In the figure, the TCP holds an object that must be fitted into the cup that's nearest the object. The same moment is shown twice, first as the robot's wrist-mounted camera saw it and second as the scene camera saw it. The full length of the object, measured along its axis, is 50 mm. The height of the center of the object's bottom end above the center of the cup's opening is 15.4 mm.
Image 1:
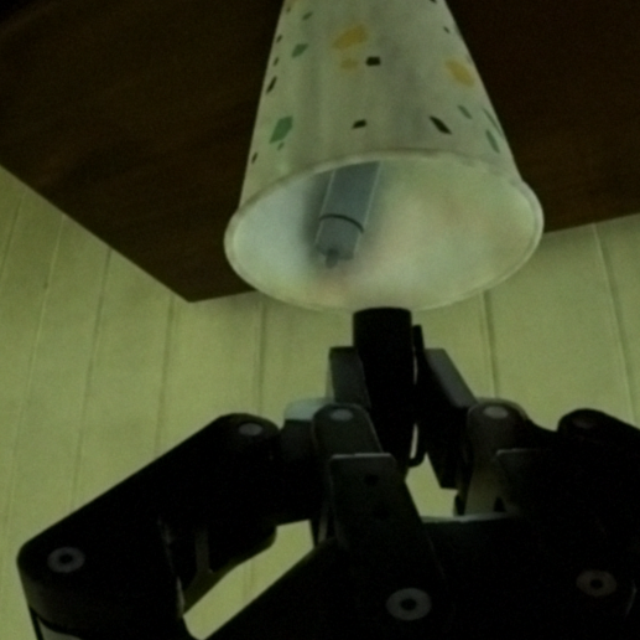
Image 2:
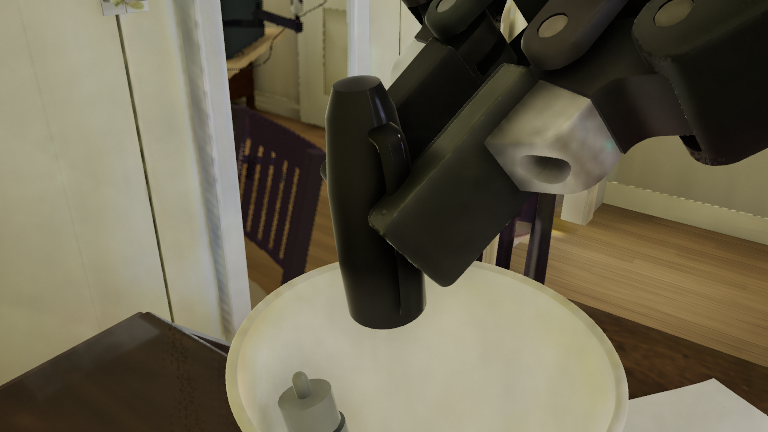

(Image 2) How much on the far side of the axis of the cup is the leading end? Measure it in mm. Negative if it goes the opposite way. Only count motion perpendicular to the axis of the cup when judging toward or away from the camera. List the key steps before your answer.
Image 2: leading end at (387,302), cup at (422,346)
Image 1: leading end at (381,315), cup at (383,250)
Let g be the gap along the axis, d the offset away from image 2's camera, and s the offset to the right in image 2
s ≈ -8.1 mm
In image 2 it looks 8.8 mm out along the axis: 0.79 g + 0.62 d + 0.02 s = 8.8
In image 1 it looks 18.0 mm out along the axis: 0.87 g - 0.31 d - 0.38 s = 18.0
Solving: g = 15.3 mm, d = -5.1 mm
Answer: -5.1
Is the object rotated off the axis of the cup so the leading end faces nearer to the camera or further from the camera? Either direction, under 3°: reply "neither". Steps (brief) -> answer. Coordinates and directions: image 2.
If it were straight, the object would be seen about 56° from end-on
It's seen about 51° from end-on
Its back end leans 56 - 51 = 5° nearer to the camera, so its leading end points further from the camera
Answer: further
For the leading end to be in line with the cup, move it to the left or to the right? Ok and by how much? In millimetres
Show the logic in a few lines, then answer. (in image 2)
Leading end at (387,302), cup at (422,346)
Gap along the axis ≈ 15.4 mm
Pushed straight in, it lands at (386,359)
Its miss has a component of 35.3 px to the left
Scale that way ≈ 4.35 px/mm
Offset = 35.3 / 4.35 = 8.1 mm
Answer: right, 8.1 mm
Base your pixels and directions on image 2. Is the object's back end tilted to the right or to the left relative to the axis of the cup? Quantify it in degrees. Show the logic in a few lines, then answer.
Leading end at (387,302)
30 mm back along its center line: (370,179)
If it were straight, that would be at (388,173)
The difference has a component of 17.2 px to the left
At about 5.21 px/mm, that's 17.2 / 5.21 = 3.3 mm
Its back end leans asin(3.3 / 30) = 6° that way, so its leading end points to the right
Answer: left, 6°
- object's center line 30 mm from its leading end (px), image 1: (384,421)
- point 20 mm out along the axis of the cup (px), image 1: (386,316)
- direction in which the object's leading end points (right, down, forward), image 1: [0.02, -0.93, 0.37]
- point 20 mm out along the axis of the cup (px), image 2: (425,273)
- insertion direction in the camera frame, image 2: [0.00, 0.90, 0.44]
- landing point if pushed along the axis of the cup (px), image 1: (379,266)
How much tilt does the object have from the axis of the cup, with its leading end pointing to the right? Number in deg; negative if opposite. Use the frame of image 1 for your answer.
0
